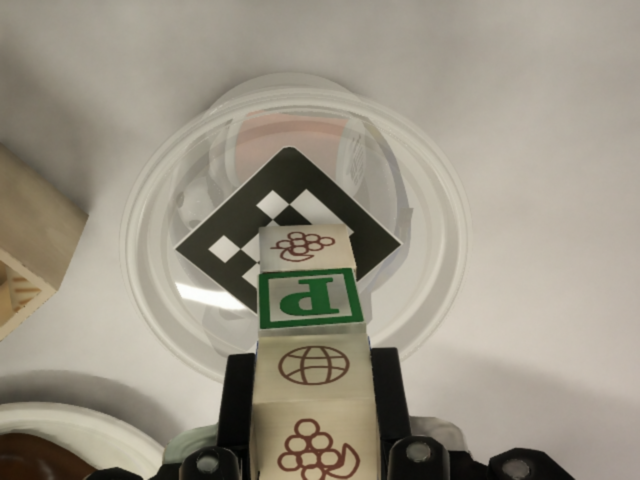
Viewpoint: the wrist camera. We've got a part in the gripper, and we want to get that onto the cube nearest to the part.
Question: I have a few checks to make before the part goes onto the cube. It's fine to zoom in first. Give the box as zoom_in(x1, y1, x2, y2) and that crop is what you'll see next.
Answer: zoom_in(150, 230, 400, 480)
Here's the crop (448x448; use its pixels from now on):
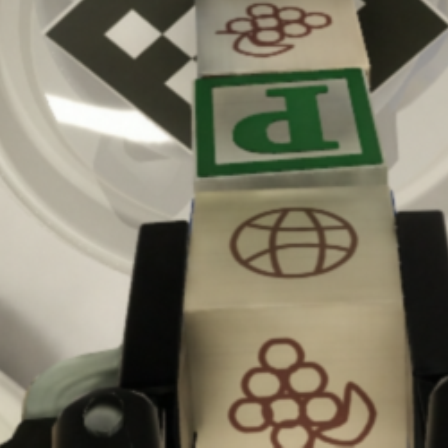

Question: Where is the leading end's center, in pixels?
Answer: [295, 270]

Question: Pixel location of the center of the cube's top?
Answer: [294, 249]

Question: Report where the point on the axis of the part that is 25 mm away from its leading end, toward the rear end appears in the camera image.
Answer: [298, 376]

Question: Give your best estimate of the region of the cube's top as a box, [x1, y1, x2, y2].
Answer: [191, 163, 389, 330]

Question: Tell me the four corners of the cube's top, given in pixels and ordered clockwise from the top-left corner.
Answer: [191, 178], [389, 163], [389, 315], [204, 330]

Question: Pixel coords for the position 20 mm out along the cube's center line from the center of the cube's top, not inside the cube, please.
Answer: [305, 338]

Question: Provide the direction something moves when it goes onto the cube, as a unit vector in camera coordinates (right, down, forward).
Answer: [-0.08, -0.48, 0.87]

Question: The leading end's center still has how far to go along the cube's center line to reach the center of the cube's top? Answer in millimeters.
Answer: 5.0 mm

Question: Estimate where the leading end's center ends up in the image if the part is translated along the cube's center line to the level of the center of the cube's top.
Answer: [293, 249]

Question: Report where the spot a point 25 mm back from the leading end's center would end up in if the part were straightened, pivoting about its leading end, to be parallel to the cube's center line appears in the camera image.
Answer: [310, 388]

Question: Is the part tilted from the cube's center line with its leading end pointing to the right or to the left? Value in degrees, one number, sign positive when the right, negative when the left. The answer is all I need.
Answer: 3.2

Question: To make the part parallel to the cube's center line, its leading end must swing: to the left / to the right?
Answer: Left

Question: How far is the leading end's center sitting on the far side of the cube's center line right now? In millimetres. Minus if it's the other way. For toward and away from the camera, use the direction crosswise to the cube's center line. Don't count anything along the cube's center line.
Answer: 0.0

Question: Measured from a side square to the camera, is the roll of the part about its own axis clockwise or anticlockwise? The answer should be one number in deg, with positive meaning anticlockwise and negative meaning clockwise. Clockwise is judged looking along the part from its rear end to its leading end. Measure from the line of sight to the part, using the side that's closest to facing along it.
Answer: 0.9

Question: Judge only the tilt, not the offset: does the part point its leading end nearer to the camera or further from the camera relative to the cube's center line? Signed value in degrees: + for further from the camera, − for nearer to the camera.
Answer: 5.5

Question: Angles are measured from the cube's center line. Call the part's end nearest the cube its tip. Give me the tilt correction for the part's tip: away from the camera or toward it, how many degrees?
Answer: Toward the camera, 5.5°
